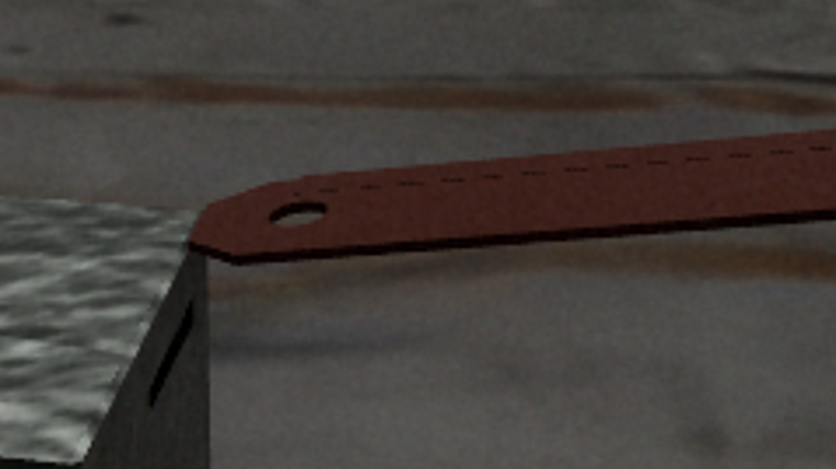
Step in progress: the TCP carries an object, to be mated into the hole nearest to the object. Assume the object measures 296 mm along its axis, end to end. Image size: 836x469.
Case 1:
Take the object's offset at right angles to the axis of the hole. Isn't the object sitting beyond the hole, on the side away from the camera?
Yes
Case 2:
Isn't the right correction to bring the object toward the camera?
Yes
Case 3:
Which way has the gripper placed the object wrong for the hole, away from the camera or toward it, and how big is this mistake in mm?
Away from the camera, 2.8 mm.
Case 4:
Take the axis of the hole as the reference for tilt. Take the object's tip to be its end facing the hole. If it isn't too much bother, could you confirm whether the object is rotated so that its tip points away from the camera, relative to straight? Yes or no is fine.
Yes
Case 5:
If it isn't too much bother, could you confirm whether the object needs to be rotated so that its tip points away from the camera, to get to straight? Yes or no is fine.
No
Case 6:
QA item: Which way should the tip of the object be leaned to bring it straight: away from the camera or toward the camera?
The tip should be leaned 6° toward the camera.
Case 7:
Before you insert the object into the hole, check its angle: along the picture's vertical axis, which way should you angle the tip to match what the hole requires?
Up
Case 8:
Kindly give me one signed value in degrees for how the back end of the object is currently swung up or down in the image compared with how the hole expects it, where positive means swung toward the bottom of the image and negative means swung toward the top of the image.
-8°
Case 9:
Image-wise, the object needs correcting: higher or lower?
Lower
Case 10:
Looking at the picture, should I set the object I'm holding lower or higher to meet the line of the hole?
lower
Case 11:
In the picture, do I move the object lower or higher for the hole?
Move it lower in the picture.
